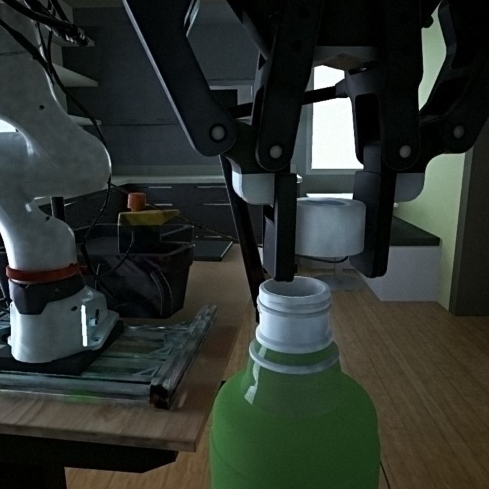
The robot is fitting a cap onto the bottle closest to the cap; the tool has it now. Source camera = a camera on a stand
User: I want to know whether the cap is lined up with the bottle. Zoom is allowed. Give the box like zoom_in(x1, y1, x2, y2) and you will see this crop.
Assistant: zoom_in(180, 170, 410, 400)
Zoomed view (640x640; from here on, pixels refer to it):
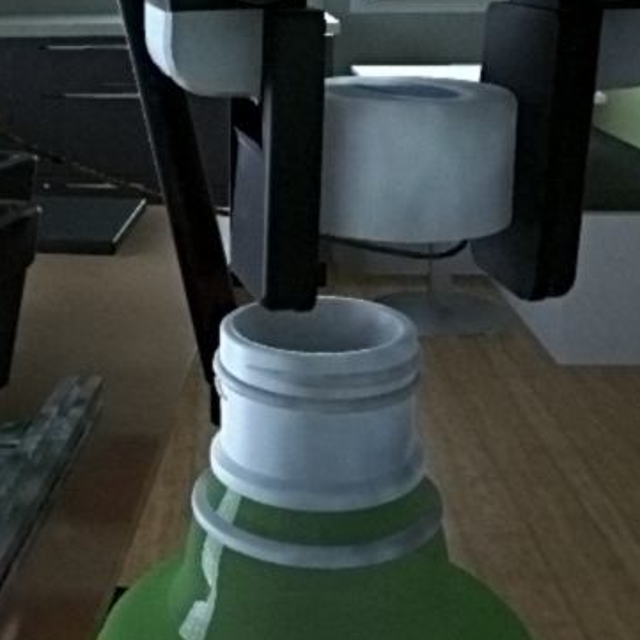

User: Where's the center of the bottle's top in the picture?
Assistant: (317, 322)

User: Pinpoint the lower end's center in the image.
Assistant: (395, 213)

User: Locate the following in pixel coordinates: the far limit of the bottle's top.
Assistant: (321, 293)

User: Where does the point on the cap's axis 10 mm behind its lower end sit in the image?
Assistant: (399, 140)

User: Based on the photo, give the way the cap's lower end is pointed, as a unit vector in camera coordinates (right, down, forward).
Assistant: [0.00, 0.97, 0.23]

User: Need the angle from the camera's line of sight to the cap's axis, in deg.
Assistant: 76

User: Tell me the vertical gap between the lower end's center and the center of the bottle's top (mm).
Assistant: 13.2

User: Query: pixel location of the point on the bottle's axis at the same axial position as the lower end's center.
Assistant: (319, 225)

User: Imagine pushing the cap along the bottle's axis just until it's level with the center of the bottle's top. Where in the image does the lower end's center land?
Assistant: (392, 307)

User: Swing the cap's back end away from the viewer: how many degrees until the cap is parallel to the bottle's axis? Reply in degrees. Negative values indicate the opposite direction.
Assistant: 1

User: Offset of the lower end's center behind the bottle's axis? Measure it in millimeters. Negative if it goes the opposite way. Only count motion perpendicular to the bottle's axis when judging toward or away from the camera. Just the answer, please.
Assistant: 8.1

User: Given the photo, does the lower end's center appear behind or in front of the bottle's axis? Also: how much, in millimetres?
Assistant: 8.1 mm behind

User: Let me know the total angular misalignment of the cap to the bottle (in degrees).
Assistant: 1
